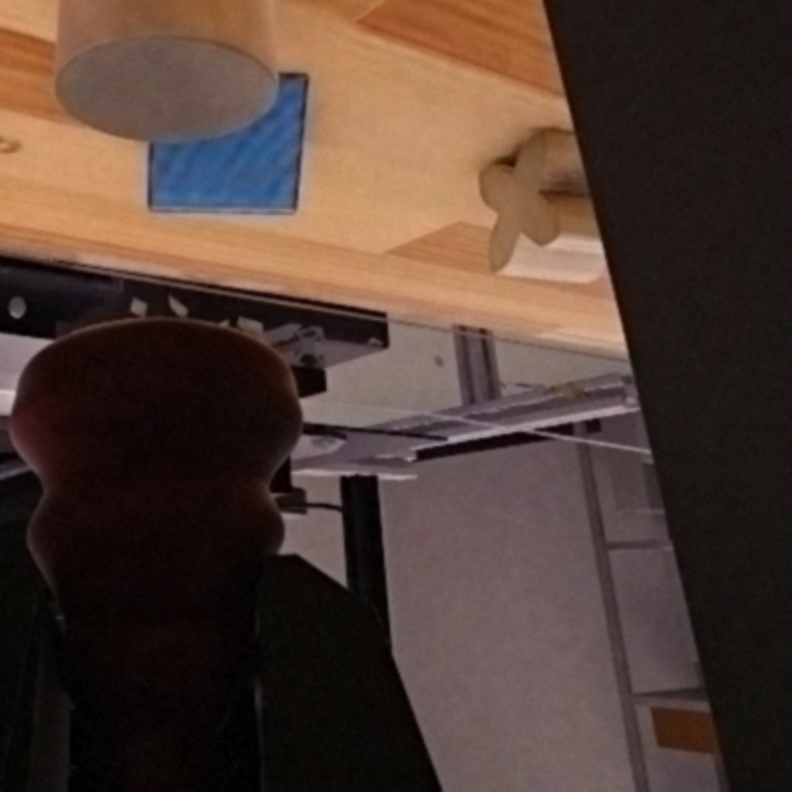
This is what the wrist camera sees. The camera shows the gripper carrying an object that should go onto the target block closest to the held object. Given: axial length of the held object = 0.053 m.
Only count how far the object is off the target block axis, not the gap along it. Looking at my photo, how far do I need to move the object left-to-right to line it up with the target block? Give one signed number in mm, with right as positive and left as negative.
+0.9 mm
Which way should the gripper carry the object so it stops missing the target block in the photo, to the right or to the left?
It should carry it to the right.
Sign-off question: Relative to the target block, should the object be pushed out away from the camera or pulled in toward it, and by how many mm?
In toward the camera, 7.0 mm
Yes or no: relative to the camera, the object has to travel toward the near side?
Yes
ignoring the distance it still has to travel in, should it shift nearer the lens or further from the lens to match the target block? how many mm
nearer the lens, 7.0 mm
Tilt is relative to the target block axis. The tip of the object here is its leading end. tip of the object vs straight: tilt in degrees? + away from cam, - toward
+10°
